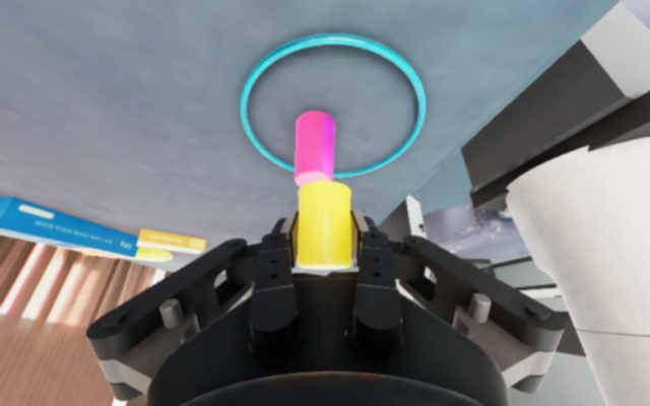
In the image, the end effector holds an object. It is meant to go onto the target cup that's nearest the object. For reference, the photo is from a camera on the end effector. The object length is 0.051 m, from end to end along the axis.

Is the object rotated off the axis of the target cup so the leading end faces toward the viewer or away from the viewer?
toward

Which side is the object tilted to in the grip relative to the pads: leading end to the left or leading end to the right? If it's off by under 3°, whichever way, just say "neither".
neither

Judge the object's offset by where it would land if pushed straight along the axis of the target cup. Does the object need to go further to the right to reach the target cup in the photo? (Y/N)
N

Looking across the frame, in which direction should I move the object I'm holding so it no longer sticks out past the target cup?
To the left.

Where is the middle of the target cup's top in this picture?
[313, 182]

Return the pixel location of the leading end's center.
[324, 192]

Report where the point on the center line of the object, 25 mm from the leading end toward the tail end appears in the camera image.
[324, 226]

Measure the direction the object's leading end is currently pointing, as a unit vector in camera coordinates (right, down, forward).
[0.00, -0.93, 0.36]

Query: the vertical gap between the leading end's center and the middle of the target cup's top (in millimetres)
9.4

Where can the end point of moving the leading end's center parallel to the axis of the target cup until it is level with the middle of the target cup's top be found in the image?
[324, 181]

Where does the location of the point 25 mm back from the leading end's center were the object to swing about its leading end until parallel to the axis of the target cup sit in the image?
[324, 226]
